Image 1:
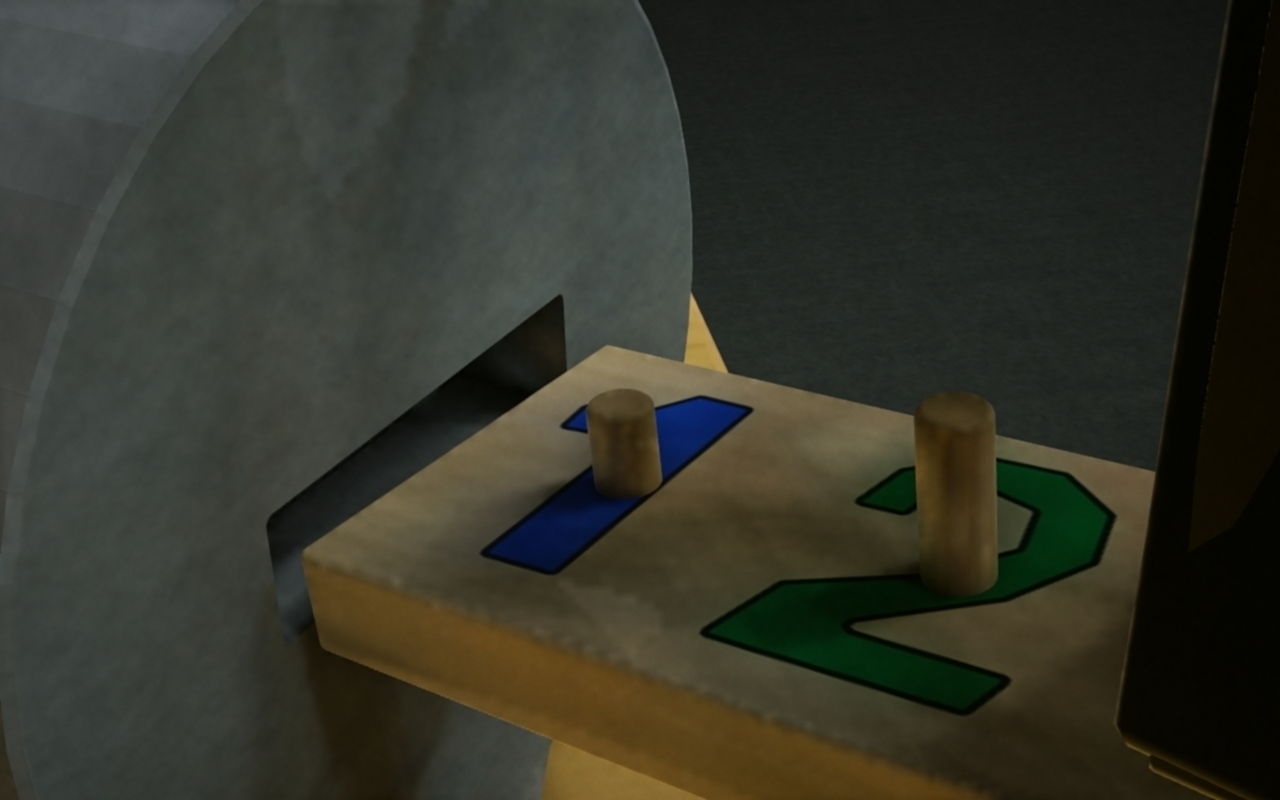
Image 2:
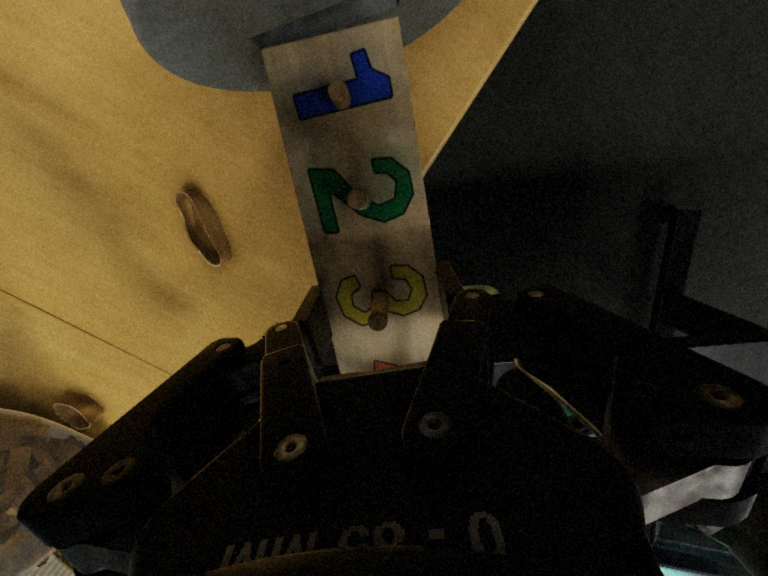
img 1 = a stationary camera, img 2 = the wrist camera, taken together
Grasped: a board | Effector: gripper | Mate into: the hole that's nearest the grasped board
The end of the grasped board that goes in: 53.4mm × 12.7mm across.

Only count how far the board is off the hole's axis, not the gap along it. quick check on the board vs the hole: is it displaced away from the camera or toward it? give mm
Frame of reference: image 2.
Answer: away from the camera, 2.0 mm

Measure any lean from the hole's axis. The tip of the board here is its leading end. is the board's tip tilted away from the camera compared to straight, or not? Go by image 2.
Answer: yes

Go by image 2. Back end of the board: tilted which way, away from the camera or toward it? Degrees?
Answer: Toward the camera, 5°
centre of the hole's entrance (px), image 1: (435, 454)
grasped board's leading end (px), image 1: (472, 484)
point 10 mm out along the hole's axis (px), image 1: (507, 476)
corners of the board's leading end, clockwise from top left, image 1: (295, 549), (605, 341), (616, 431), (317, 650)
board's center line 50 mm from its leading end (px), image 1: (851, 599)
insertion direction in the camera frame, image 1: [-0.87, -0.24, 0.44]
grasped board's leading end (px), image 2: (331, 40)
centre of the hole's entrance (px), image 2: (327, 21)
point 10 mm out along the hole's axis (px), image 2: (335, 51)
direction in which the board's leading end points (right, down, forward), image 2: [-0.19, -0.96, -0.23]
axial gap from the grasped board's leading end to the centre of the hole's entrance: 5.5 mm
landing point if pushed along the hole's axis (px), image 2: (326, 24)
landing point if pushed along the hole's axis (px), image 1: (433, 472)
